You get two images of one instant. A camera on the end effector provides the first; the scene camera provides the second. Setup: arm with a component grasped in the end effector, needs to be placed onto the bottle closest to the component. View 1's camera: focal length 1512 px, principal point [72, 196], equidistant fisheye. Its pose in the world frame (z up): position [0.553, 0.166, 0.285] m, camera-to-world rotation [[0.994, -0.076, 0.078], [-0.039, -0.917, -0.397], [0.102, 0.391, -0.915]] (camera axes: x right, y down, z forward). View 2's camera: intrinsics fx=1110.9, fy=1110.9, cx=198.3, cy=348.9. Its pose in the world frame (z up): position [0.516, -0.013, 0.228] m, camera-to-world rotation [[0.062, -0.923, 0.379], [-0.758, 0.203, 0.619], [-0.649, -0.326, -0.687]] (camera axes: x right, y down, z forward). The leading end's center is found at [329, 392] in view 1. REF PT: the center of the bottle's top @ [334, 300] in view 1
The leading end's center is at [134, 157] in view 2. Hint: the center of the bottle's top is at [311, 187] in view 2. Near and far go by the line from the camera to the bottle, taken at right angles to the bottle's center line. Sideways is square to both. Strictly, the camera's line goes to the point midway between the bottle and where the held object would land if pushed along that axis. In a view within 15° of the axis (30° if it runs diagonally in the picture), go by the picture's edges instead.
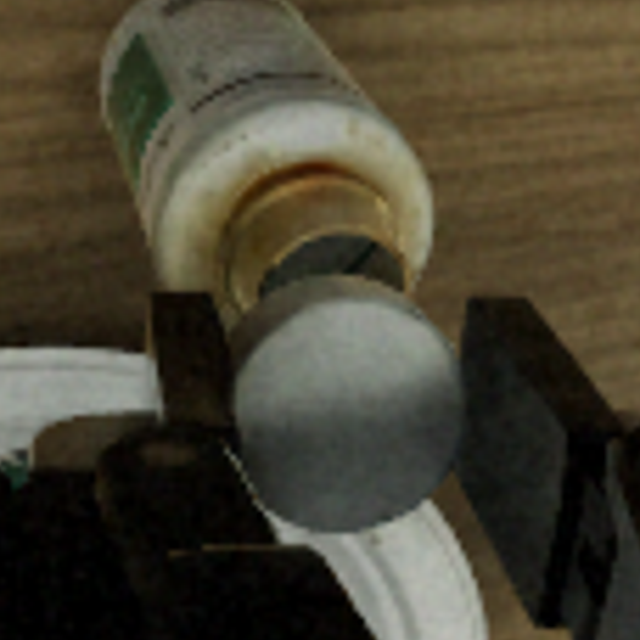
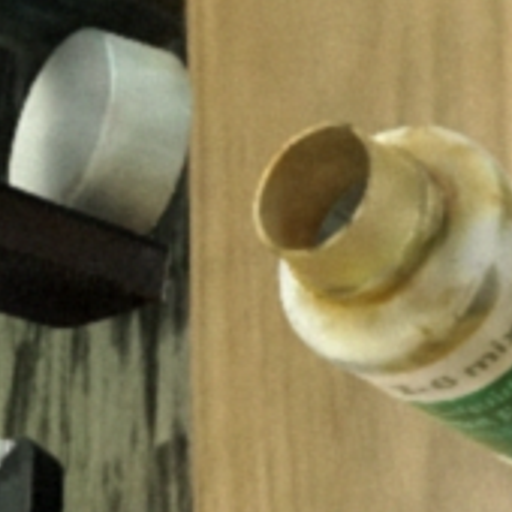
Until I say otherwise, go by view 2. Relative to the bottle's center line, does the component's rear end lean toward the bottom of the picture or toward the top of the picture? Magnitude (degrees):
Down, 13 degrees
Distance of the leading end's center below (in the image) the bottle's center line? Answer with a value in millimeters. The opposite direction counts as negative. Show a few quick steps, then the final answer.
Leading end at [134, 157], bottle at [311, 187]
Gap along the axis ≈ 31.7 mm
Pushed straight on, it lands at [280, 251]
Its miss has a component of 69.9 px toward the bottom of the picture
Scale that way ≈ 6.76 px/mm
Offset = 69.9 / 6.76 = 10.3 mm
Answer: +10.3
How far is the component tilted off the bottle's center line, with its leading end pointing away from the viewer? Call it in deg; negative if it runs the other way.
-9
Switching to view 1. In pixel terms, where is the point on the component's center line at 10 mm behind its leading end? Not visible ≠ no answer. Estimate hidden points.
[347, 418]
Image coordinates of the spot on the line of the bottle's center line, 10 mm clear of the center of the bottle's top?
[354, 336]
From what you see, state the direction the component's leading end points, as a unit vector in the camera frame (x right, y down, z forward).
[-0.03, -0.15, 0.99]
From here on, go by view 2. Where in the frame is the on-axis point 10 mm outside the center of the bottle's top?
[271, 158]
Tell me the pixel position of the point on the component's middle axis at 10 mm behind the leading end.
[66, 133]
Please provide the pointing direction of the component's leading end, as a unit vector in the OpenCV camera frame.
[0.82, 0.21, 0.53]
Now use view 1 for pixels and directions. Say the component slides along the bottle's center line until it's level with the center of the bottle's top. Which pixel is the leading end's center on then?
[269, 271]
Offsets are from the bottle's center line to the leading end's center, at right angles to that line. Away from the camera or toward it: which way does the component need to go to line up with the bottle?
away
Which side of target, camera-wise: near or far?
Near.
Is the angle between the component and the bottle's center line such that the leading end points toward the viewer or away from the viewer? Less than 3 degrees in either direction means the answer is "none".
Away
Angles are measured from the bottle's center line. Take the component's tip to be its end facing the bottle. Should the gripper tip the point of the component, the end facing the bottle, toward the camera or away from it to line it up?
Toward the camera
